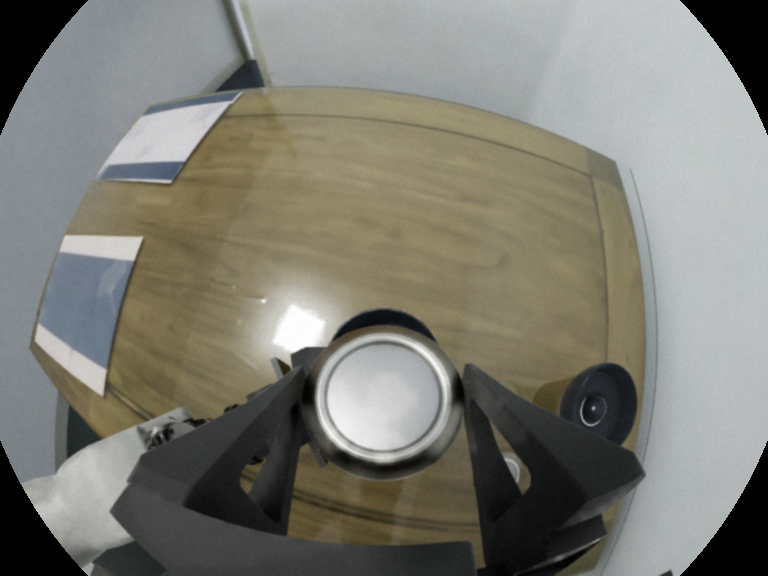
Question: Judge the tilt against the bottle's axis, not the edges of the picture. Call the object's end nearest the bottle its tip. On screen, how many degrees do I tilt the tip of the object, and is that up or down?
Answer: 17°, up

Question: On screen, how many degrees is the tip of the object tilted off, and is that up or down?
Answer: 17°, down

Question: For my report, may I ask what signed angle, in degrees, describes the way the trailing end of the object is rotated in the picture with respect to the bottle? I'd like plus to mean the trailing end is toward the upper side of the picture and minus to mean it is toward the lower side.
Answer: +17°

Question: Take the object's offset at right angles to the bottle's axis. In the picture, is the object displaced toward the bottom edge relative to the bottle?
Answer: Yes

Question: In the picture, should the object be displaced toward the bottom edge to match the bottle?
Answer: No
